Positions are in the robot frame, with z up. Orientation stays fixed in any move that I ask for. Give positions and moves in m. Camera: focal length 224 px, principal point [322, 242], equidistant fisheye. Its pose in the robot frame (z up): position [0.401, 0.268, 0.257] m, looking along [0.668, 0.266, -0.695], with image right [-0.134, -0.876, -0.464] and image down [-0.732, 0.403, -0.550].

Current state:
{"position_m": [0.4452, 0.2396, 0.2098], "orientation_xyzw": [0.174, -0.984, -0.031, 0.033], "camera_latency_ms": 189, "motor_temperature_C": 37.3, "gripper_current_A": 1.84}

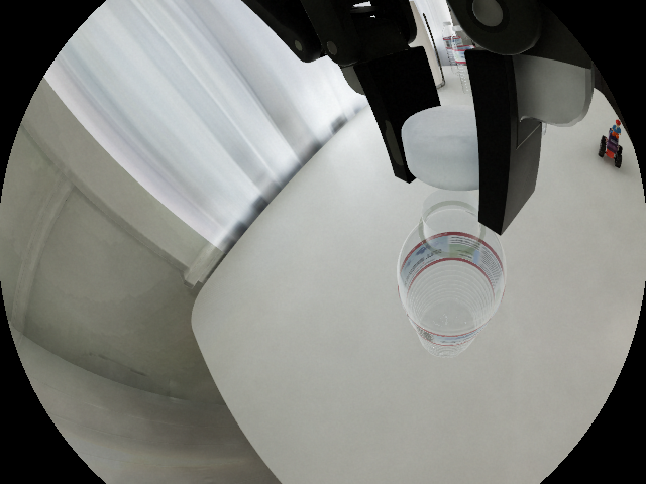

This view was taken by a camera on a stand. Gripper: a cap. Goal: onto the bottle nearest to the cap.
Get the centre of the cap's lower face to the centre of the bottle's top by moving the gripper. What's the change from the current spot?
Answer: [0.0047, 0.0013, -0.0240]
